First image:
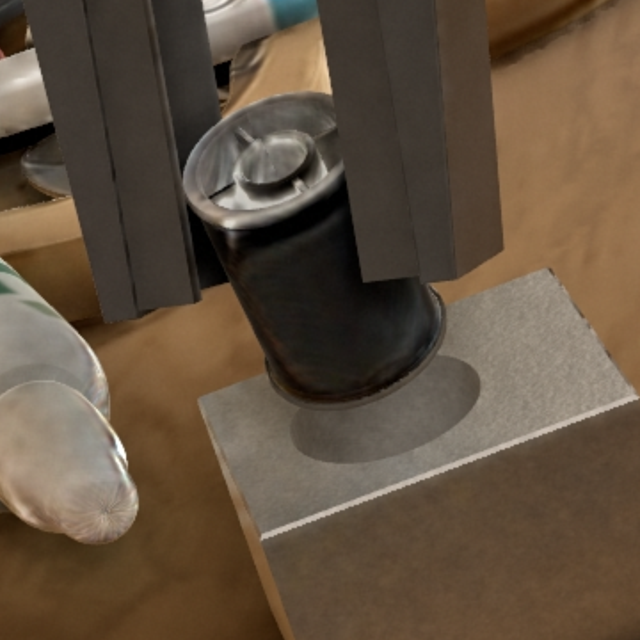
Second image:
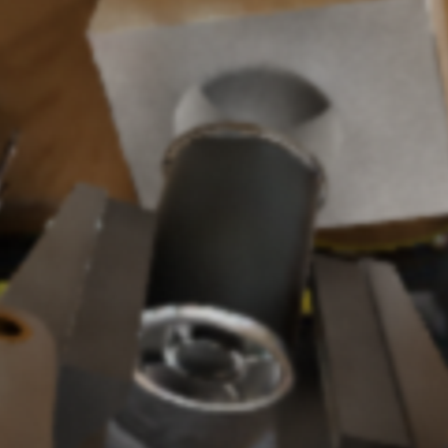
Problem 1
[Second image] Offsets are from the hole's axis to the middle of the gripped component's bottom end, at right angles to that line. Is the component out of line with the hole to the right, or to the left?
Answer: left
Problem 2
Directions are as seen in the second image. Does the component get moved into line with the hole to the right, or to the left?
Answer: right
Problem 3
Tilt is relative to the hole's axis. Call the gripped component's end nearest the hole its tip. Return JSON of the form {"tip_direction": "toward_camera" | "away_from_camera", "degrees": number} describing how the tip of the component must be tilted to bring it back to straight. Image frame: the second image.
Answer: {"tip_direction": "away_from_camera", "degrees": 13}
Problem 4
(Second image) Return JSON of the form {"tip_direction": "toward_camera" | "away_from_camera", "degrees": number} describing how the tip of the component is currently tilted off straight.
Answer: {"tip_direction": "toward_camera", "degrees": 13}
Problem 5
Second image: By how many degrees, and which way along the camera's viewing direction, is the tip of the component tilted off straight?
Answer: 13° toward the camera
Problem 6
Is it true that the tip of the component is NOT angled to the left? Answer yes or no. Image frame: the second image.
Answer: yes
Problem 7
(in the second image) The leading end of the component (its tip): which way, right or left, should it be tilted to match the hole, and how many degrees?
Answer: Left, 2°
